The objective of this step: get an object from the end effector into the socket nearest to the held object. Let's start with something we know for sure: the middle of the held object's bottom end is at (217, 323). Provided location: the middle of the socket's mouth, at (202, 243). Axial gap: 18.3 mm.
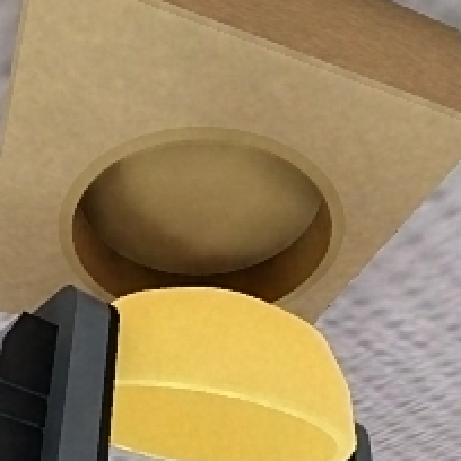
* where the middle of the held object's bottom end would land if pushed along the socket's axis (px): (214, 242)
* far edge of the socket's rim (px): (205, 318)
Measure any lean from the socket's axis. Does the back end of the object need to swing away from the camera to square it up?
No
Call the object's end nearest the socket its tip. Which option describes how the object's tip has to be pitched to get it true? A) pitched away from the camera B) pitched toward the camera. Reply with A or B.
A
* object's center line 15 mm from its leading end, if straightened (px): (220, 400)
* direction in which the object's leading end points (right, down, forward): [0.15, -0.93, 0.35]
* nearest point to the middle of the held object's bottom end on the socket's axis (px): (204, 324)
